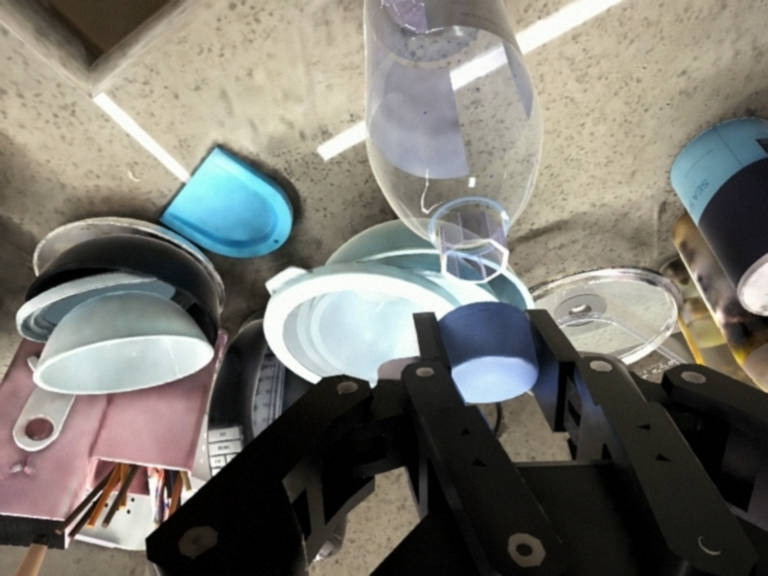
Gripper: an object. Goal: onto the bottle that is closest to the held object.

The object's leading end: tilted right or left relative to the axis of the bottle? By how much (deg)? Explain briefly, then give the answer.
Leading end at (480, 329)
10 mm back along its center line: (485, 356)
If it were straight, that would be at (485, 356)
The difference has a component of 0.1 px left
At about 3.32 px/mm, that's 0.1 / 3.32 = 0.0 mm
Its rear end leans asin(0.0 / 10) = 0° that way
Answer: 0°

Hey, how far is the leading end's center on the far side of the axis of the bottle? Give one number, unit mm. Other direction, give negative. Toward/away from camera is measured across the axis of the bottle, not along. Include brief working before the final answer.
Leading end at (480, 329), bottle at (474, 262)
Gap along the axis ≈ 30.4 mm
Pushed straight on, it lands at (469, 260)
Its miss has a component of 3.1 px toward the camera
Scale that way ≈ 1.9 px/mm
Offset = 3.1 / 1.9 = 1.6 mm
Answer: -1.6

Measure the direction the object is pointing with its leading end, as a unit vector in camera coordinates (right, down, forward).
[-0.02, -0.77, 0.63]
